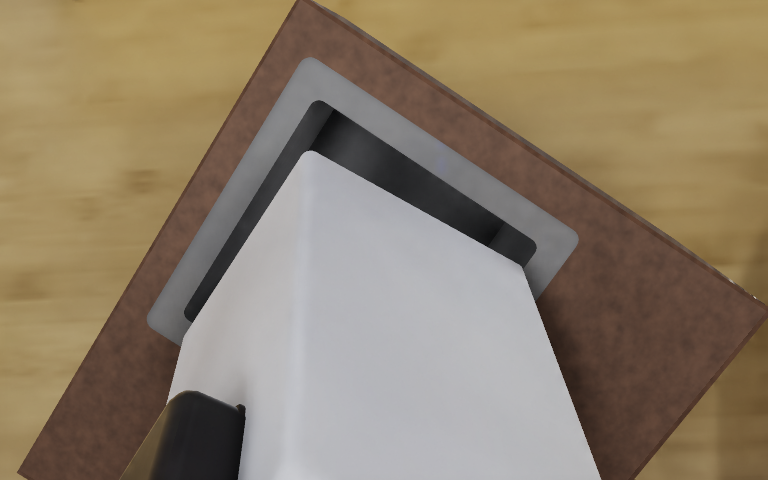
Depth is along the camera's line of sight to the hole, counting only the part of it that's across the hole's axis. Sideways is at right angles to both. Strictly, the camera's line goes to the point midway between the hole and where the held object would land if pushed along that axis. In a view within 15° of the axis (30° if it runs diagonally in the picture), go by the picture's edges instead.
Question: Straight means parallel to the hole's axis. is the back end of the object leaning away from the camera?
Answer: yes
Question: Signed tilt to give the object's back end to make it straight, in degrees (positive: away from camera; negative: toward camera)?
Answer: -16°
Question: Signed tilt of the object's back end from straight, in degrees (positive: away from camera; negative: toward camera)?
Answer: +16°
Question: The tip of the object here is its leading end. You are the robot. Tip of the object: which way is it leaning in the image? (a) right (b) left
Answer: b
